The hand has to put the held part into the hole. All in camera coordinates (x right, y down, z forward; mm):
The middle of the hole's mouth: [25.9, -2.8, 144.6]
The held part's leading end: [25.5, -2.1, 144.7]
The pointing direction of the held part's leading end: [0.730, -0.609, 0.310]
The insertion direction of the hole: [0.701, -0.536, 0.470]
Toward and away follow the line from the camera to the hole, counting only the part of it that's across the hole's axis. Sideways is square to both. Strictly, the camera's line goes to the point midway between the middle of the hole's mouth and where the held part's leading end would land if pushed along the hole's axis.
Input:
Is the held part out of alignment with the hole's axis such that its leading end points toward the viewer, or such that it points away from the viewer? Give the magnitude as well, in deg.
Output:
10° toward
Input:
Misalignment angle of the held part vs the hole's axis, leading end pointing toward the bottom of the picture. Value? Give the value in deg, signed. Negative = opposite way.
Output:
-1
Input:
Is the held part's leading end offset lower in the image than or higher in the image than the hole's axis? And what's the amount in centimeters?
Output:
0.03 cm lower
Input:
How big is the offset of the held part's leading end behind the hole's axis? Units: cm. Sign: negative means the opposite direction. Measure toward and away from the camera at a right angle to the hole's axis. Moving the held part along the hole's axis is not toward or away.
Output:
0.05
